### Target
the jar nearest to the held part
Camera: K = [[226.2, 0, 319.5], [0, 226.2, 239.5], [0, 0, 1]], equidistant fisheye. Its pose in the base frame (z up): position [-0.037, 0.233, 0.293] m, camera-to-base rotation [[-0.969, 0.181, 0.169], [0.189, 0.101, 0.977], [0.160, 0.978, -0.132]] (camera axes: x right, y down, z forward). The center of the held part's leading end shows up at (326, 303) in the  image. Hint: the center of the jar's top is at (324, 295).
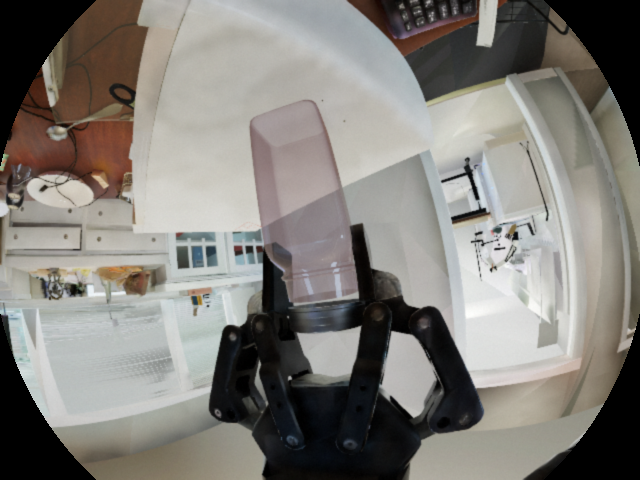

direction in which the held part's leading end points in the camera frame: [-0.12, -0.97, 0.22]
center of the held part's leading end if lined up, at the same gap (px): (326, 304)
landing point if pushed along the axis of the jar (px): (324, 295)
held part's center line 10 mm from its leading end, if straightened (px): (329, 321)
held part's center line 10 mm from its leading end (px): (328, 322)
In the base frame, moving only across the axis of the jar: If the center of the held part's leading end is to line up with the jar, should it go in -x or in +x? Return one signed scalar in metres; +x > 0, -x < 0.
-0.0001
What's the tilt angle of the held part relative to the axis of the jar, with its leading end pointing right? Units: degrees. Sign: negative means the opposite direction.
2.5
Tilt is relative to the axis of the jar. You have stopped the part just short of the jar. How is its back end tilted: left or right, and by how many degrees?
Left, 2.5°
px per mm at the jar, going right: 1.9
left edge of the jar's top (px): (289, 300)
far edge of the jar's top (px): (324, 292)
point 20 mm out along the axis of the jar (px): (330, 331)
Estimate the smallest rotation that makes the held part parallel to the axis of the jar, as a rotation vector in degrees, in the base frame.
[-6, -1, 0]
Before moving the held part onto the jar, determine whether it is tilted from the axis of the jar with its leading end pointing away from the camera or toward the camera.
away
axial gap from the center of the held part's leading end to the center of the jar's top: 0.0046 m
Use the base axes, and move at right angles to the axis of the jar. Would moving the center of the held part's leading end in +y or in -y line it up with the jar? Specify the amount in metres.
Unclear from this view: probably between 0.0060 m -y and 0.0040 m +y. I'd look again from closer, or from another side.
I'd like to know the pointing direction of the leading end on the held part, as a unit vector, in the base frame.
[-0.03, 0.10, -0.99]
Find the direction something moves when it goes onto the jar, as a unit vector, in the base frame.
[0.00, 0.00, -1.00]
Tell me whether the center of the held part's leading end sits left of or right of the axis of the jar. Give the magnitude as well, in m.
right, 0.0002 m
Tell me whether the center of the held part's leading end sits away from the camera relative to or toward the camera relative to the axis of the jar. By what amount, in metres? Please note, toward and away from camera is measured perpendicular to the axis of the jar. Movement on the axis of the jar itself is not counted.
Unclear from this view: probably between 0.0130 m toward and 0.0060 m away. A closer look or another angle would help.
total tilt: 5.8°
